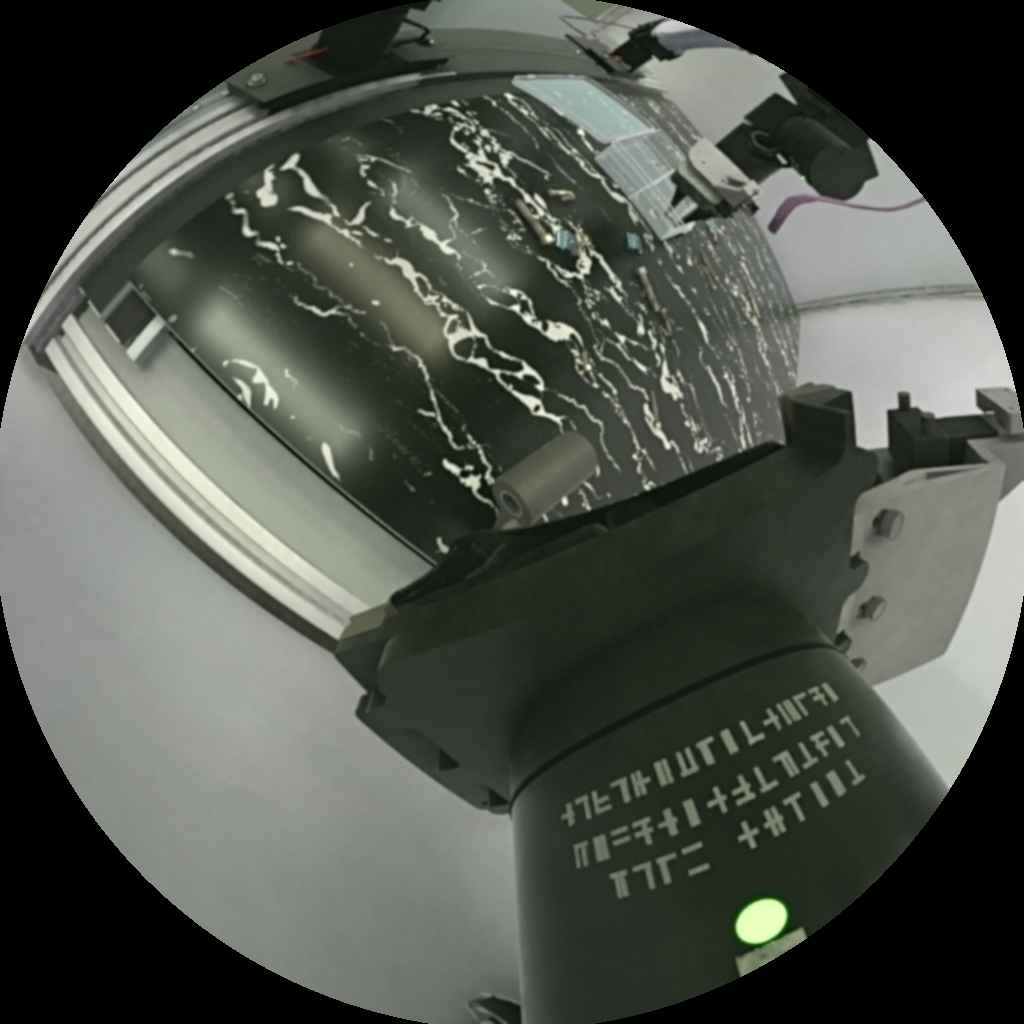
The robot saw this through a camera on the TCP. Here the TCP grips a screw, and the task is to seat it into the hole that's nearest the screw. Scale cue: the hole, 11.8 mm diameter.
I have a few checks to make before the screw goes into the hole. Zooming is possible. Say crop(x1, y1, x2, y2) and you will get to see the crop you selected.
crop(460, 460, 560, 560)
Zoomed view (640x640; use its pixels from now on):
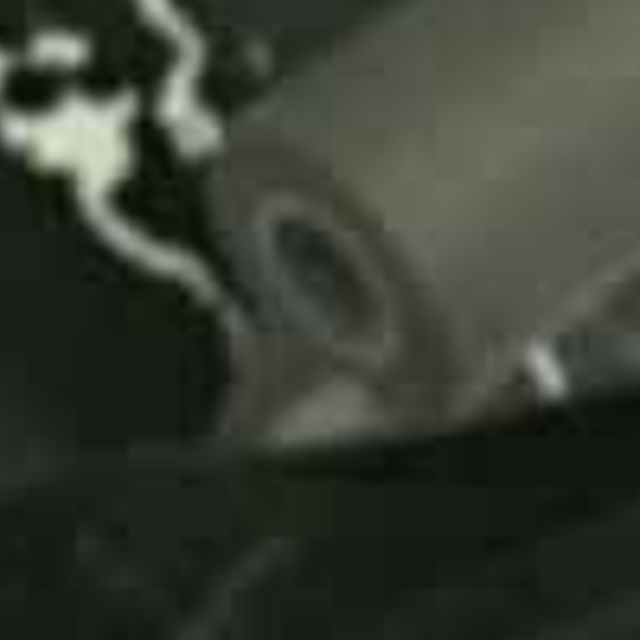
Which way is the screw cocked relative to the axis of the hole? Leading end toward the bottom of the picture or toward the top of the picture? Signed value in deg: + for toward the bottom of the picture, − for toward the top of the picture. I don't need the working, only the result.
-1
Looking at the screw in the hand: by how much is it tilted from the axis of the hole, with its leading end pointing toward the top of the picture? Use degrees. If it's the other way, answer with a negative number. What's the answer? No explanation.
1
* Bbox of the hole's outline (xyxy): [268, 208, 385, 351]
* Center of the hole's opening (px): (325, 281)
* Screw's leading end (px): (364, 408)
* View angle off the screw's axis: 67°
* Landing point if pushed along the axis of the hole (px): (411, 370)
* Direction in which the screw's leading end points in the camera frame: [0.72, -0.57, 0.40]
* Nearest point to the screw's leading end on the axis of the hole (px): (278, 317)
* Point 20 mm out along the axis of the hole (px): (105, 448)
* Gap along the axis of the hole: 4 mm
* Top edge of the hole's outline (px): (273, 213)
